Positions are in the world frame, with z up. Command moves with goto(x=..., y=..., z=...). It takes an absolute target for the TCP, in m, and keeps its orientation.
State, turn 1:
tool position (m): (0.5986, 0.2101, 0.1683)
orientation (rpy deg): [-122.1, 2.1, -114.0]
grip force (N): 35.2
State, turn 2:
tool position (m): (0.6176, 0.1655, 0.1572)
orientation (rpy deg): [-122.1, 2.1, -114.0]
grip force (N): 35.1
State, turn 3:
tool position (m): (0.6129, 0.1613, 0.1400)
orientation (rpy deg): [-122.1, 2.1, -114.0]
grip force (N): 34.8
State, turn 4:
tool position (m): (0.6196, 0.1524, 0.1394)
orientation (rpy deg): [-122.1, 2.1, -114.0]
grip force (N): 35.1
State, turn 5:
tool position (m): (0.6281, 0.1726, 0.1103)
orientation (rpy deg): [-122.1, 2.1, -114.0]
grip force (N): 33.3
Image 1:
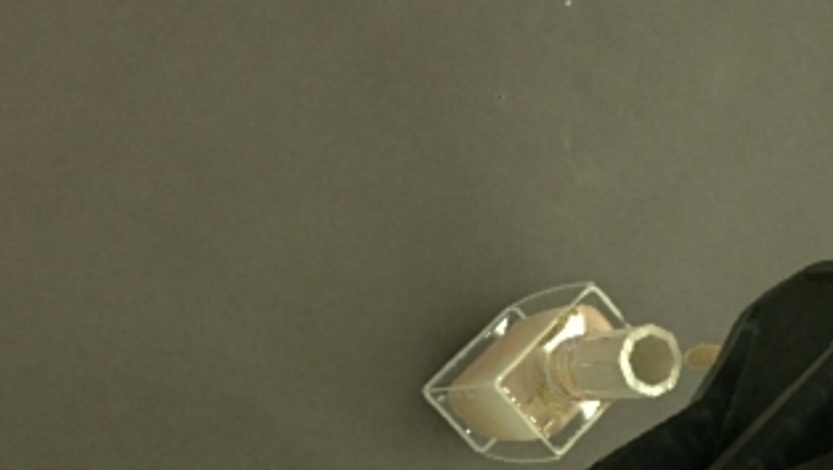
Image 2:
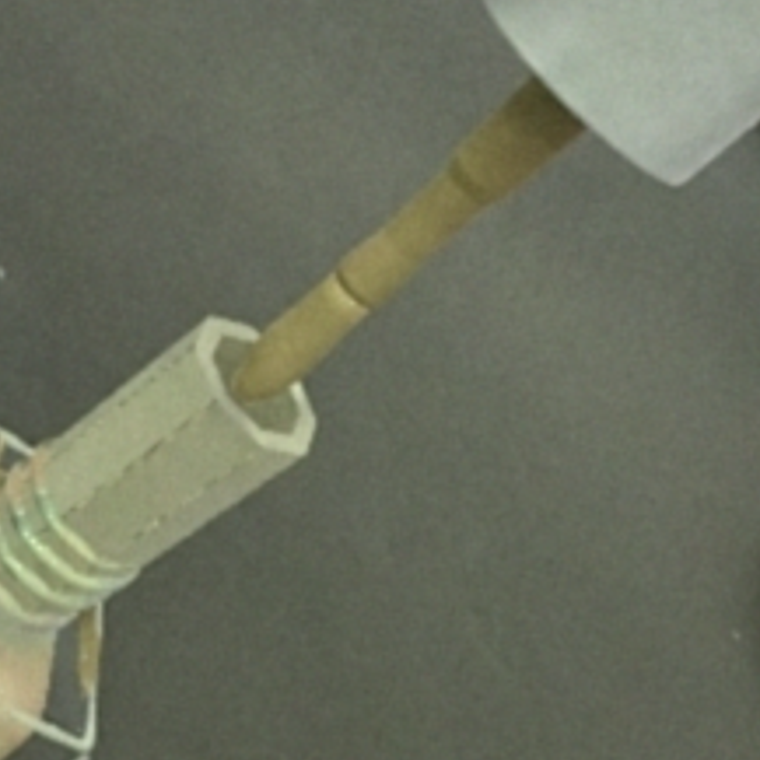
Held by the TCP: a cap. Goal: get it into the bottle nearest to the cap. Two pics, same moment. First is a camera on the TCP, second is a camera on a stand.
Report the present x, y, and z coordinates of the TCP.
(0.6281, 0.1726, 0.1103)
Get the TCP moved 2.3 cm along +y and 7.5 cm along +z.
goto(x=0.6281, y=0.1956, z=0.1853)
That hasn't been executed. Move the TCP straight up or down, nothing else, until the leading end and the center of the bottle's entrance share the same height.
goto(x=0.6281, y=0.1726, z=0.1083)
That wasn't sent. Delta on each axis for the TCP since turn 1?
(0.0295, -0.0375, -0.0580)
